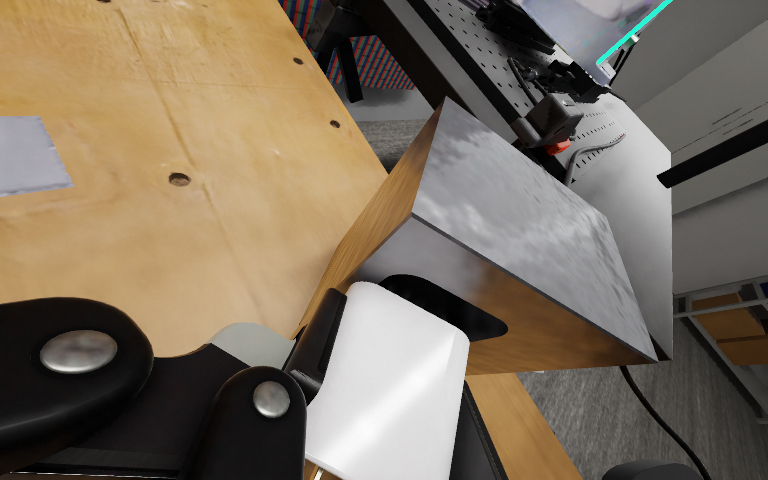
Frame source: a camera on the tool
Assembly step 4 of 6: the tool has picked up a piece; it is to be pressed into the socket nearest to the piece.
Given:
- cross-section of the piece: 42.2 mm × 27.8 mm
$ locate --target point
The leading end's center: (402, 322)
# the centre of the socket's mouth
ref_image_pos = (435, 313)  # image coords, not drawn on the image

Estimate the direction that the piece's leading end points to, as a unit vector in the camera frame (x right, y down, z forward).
[0.36, -0.65, 0.66]
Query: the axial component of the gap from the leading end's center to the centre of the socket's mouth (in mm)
4.2 mm
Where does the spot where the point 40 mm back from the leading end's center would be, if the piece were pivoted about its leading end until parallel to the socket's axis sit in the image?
(365, 477)
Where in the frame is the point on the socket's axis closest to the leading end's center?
(433, 325)
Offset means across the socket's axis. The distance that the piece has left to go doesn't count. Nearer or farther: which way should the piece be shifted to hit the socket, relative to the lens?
Nearer
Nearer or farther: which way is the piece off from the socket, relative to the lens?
Farther
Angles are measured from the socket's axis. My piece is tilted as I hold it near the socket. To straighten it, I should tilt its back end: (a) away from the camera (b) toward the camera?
a
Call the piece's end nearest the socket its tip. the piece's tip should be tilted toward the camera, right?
yes
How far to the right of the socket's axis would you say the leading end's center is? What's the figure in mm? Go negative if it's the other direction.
-9.9
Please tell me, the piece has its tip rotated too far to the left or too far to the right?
Too far to the right.
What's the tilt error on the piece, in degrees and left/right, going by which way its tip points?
6° right
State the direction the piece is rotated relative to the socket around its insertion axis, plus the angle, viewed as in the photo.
counterclockwise, 11°
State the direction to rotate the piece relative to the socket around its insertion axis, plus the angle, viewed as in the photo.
clockwise, 11°
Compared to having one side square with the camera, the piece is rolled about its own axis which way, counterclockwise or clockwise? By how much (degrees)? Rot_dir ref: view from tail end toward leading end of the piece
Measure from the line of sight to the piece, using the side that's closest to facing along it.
clockwise, 12°
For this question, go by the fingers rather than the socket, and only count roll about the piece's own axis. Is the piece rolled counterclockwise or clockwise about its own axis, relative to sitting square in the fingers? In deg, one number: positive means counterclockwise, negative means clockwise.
12
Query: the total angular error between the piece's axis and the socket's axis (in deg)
9°
